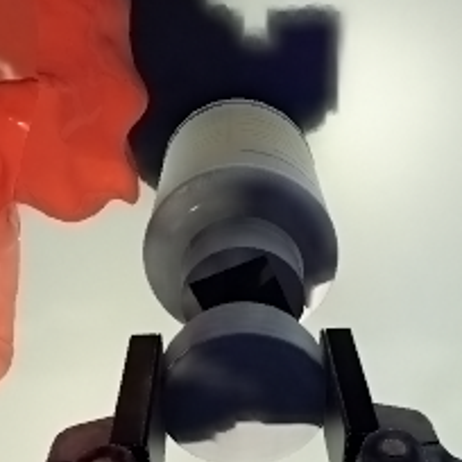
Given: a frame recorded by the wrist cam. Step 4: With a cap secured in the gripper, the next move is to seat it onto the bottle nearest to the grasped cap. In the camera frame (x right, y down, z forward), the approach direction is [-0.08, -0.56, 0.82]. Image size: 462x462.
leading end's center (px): [243, 364]
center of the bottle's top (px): [243, 302]
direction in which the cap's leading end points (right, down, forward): [-0.09, -0.55, 0.83]
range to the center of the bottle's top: 16.4 cm
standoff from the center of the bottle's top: 13.2 mm
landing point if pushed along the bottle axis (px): [242, 334]
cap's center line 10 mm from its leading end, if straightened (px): [244, 390]
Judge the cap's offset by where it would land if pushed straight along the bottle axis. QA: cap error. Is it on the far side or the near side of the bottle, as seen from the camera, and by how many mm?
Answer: Far side, 9.9 mm
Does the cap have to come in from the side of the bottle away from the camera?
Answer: Yes
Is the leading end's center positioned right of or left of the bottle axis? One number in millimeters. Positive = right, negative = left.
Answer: -0.4
